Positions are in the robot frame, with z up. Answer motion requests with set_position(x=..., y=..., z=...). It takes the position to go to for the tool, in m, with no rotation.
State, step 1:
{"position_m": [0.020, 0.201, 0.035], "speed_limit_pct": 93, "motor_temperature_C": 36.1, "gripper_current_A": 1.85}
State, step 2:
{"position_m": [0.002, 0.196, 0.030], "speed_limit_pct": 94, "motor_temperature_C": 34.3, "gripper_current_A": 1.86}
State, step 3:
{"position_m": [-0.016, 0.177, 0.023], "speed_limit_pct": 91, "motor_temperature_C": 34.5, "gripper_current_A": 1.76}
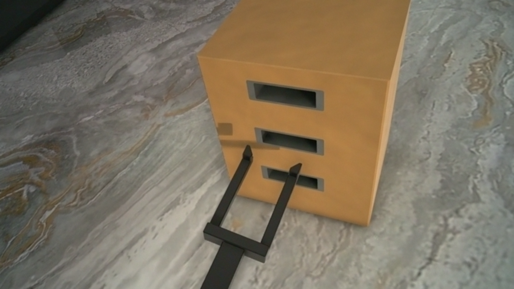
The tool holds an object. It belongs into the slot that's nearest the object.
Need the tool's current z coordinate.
0.023 m

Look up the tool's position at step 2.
[0.002, 0.196, 0.030]
